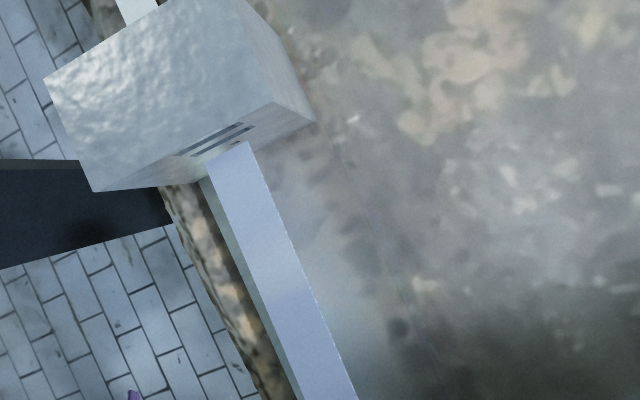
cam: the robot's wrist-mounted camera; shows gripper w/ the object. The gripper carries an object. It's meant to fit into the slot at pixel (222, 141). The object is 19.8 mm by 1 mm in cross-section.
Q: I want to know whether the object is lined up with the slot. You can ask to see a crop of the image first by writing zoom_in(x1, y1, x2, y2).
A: zoom_in(60, 50, 330, 320)
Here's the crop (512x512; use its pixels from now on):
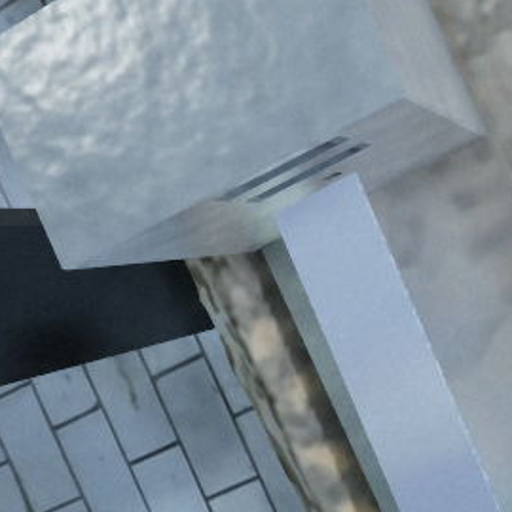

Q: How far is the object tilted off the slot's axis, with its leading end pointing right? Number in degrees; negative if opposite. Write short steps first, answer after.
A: Leading end at (313, 193)
50 mm back along its center line: (415, 431)
If it were straight, that would be at (417, 430)
The difference has a component of 2.5 px left
At about 5.26 px/mm, that's 2.5 / 5.26 = 0.5 mm
Its rear end leans asin(0.5 / 50) = 1° that way, so its leading end points right
So: 1

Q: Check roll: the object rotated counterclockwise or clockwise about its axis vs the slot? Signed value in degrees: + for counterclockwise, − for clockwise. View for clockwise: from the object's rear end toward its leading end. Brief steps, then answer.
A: Across its leading end, its midline runs from (274, 214) to (354, 172)
Matched to the slot, that would run from (271, 214) to (356, 172)
So it's rolled about 5° counterclockwise
So: 5

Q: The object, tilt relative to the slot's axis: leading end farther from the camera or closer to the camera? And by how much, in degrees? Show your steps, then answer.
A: If it were straight, the object would be seen about 78° from end-on
It's seen about 78° from end-on
Its rear end leans 78 - 78 = 0°
So: 0 degrees

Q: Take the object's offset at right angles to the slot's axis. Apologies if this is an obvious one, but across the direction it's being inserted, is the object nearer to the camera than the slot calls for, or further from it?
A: nearer

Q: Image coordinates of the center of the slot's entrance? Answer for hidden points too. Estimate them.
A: (308, 173)

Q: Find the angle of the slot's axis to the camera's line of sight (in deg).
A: 77

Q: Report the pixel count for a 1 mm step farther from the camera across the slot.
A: 1.2

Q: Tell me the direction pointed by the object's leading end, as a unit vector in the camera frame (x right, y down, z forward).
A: [-0.39, -0.92, 0.00]

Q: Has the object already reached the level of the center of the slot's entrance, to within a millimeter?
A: No

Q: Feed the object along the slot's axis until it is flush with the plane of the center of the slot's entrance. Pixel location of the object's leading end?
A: (301, 166)
